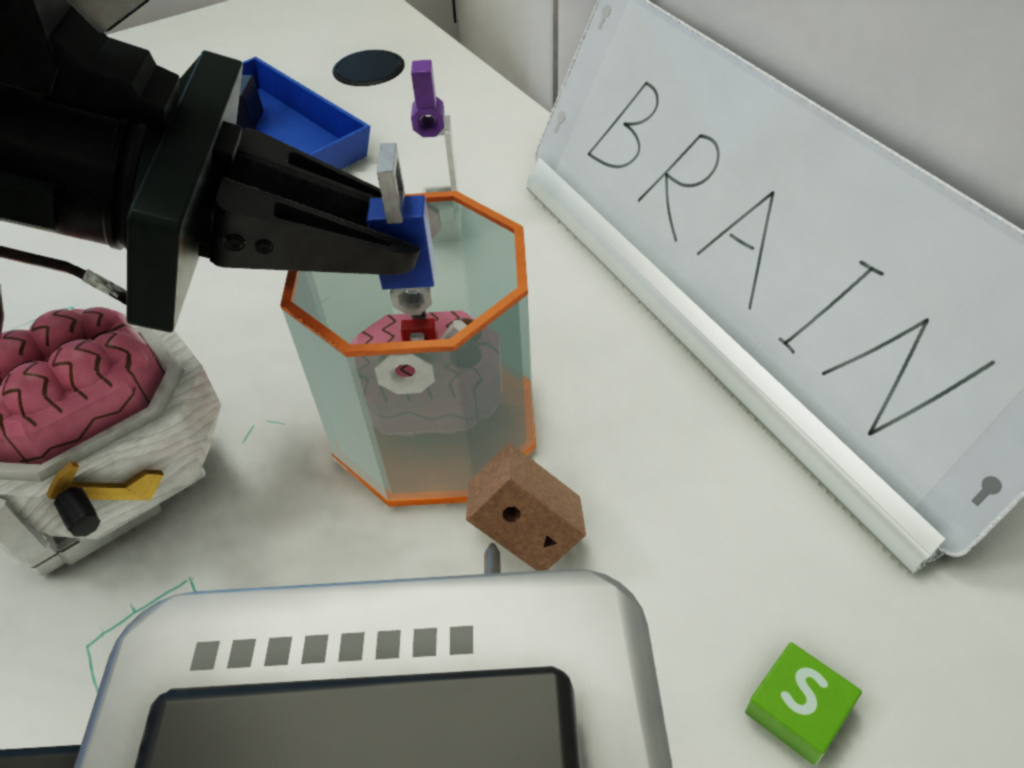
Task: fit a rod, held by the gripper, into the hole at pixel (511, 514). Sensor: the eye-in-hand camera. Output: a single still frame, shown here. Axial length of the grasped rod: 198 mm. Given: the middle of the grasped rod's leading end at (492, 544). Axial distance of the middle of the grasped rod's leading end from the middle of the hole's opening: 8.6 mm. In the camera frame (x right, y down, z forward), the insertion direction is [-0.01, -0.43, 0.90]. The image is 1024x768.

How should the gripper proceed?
Swing the rod's tail end 2° away from the viewer, pivoting on its leading end. Shift the rod 8 mm to the right and 8 mm toward the viewer. Then push it straight in.
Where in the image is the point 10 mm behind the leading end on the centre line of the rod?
(492, 560)
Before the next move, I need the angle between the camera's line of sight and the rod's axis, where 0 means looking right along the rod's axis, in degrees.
34°
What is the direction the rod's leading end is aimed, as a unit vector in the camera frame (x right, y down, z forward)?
[-0.03, -0.39, 0.92]
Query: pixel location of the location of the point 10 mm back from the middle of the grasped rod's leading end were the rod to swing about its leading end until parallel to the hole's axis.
(492, 561)
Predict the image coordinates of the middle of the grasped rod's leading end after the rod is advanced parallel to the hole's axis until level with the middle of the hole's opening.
(492, 531)
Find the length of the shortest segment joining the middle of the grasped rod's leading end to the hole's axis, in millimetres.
11 mm
